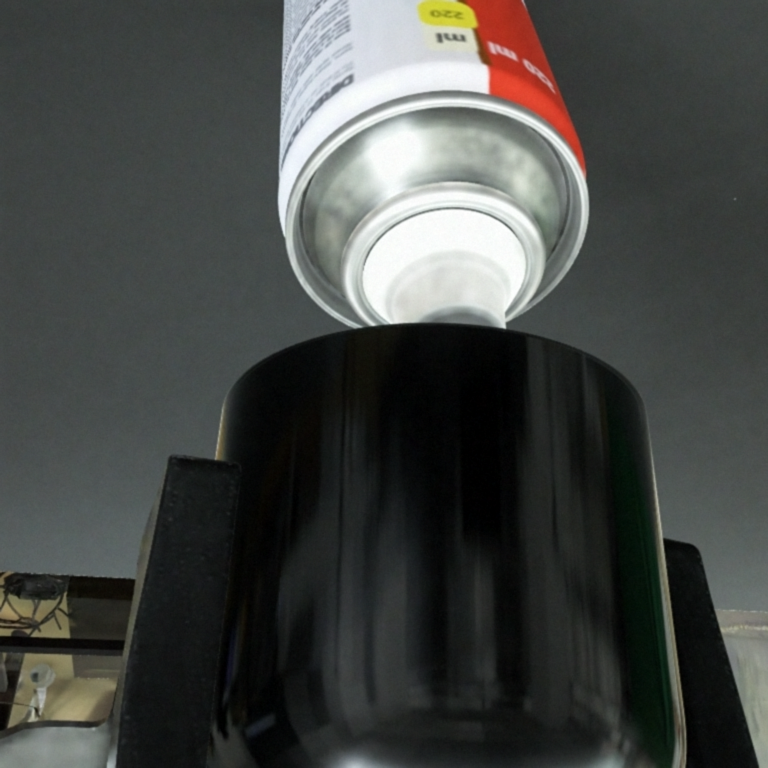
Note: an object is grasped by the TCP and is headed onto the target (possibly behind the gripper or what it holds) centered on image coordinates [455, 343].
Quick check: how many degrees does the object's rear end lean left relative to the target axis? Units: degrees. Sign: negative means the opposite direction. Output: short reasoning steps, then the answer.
Leading end at (431, 434)
30 mm back along its center line: (428, 681)
If it were straight, that would be at (461, 664)
The difference has a component of 37.6 px left
At about 9.35 px/mm, that's 37.6 / 9.35 = 4.0 mm
Its rear end leans asin(4.0 / 30) = 8° that way, so its leading end points right
Answer: 8

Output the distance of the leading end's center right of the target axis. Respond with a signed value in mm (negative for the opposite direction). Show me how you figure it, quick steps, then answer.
Leading end at (431, 434), target at (455, 343)
Gap along the axis ≈ 18.8 mm
Pushed straight on, it lands at (417, 329)
Its miss has a component of 35.6 px left
Scale that way ≈ 6.94 px/mm
Offset = 35.6 / 6.94 = 5.1 mm
Answer: -5.1

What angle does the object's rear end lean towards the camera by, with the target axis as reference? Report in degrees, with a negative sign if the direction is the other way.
-11

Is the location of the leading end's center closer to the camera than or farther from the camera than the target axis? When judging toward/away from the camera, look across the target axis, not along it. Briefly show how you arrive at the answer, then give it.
Leading end at (431, 434), target at (455, 343)
Gap along the axis ≈ 18.8 mm
Pushed straight on, it lands at (417, 329)
Its miss has a component of 19.7 px closer to the camera
Scale that way ≈ 4.77 px/mm
Offset = 19.7 / 4.77 = 4.1 mm
Answer: closer
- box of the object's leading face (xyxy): [222, 321, 645, 506]
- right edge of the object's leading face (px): (645, 429)
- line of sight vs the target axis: 47°
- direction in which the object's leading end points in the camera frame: [0.04, -0.88, 0.48]
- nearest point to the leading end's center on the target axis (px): (473, 447)
